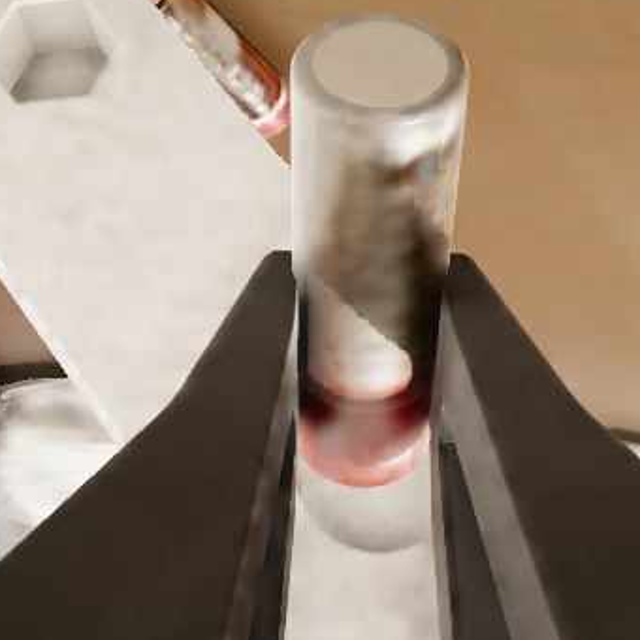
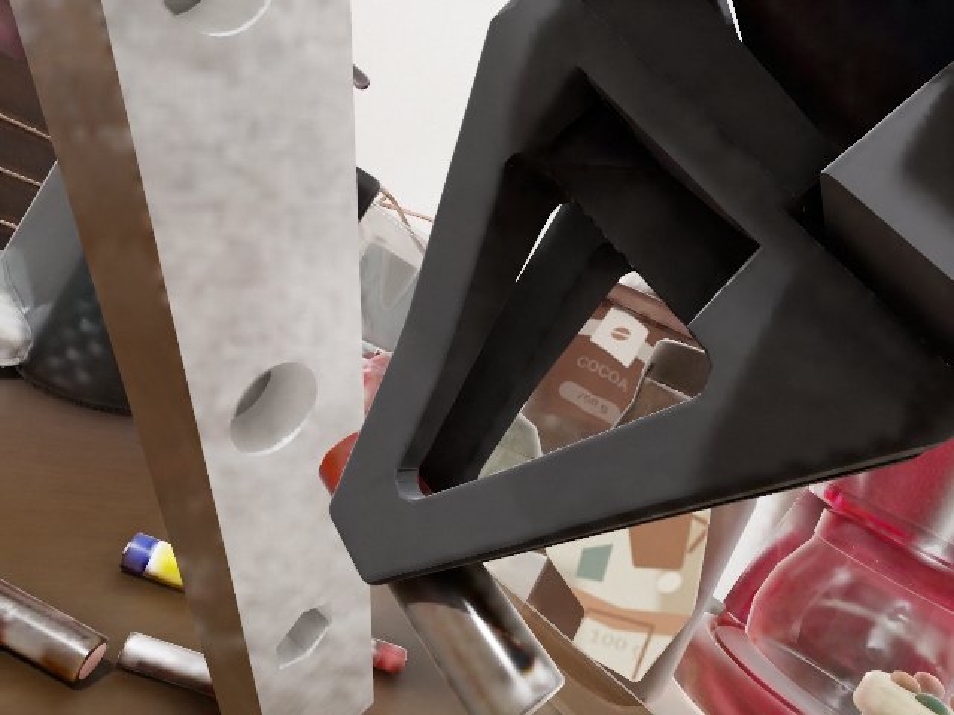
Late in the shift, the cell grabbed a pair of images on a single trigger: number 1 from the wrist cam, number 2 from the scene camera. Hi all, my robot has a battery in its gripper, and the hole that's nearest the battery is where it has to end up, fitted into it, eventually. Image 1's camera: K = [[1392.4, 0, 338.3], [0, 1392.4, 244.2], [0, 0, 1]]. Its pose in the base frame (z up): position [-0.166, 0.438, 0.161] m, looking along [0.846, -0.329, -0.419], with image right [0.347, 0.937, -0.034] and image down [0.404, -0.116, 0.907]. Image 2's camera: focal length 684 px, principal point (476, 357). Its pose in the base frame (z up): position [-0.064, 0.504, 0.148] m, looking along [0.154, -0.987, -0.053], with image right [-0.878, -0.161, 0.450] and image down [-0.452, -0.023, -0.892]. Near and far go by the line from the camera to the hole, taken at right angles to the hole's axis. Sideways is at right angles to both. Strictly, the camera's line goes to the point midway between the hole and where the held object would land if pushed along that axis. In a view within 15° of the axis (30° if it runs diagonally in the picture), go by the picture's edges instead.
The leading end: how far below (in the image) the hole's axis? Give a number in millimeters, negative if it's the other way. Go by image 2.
-2.1
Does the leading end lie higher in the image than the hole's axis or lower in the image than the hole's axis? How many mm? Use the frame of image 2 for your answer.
Higher, 2.1 mm
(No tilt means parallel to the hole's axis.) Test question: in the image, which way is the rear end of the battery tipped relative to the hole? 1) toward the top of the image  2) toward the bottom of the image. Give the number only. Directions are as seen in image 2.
2
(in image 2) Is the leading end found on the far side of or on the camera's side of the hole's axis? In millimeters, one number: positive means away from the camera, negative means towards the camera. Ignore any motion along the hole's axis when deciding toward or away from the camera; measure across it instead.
+1.4
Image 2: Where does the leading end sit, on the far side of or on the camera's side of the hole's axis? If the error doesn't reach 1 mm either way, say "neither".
Far side
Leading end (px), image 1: (361, 440)
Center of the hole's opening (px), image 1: (378, 470)
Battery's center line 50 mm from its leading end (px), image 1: (380, 64)
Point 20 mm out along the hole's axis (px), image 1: (381, 417)
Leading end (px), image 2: (350, 448)
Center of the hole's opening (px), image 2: (275, 409)
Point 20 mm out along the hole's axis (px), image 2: (351, 463)
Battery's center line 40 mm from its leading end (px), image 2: (485, 650)
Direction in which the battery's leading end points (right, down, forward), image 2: [-0.58, -0.68, 0.45]
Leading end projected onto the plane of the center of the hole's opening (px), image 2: (287, 403)
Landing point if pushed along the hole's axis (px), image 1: (360, 483)
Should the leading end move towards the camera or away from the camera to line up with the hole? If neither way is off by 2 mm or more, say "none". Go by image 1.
none
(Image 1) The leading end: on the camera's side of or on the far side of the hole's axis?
Camera's side
